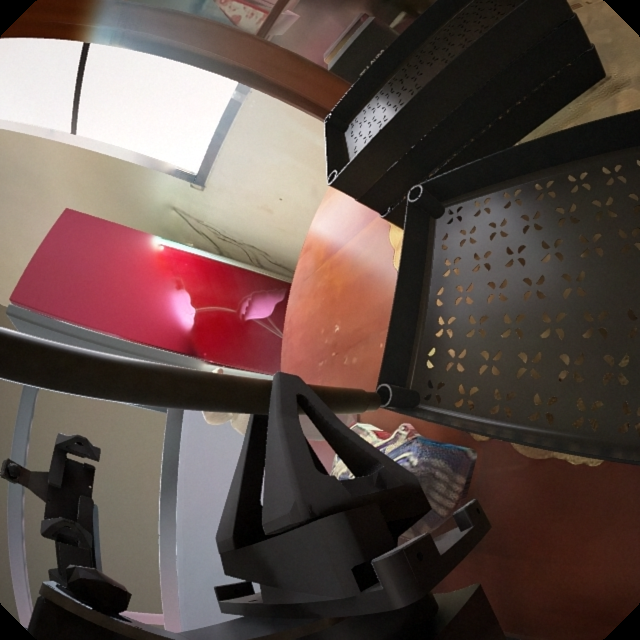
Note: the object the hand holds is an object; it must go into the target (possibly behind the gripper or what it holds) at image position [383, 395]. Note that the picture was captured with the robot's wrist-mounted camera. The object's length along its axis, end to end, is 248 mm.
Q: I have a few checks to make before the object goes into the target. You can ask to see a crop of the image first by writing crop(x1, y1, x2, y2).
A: crop(310, 350, 410, 450)
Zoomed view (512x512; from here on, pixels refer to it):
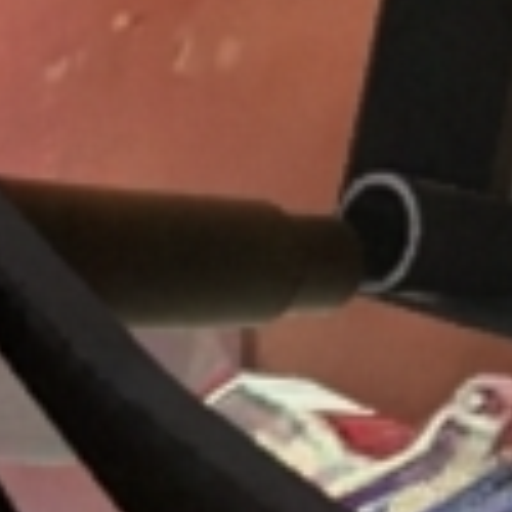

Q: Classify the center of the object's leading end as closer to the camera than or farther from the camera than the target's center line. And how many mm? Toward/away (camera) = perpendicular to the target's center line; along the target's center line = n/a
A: closer, 1.3 mm
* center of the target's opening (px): (373, 233)
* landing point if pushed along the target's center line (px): (374, 269)
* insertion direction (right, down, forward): [0.83, 0.27, 0.49]
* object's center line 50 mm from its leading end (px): (74, 257)

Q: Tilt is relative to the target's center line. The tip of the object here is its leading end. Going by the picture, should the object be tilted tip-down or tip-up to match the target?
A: tip-down
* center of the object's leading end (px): (325, 263)
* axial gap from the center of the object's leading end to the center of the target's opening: 9.6 mm

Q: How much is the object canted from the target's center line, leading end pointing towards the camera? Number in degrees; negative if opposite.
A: -14

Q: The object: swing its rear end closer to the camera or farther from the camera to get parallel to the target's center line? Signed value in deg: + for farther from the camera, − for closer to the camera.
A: 14
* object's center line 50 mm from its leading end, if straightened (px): (12, 216)
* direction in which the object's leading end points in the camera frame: [0.69, 0.22, 0.69]
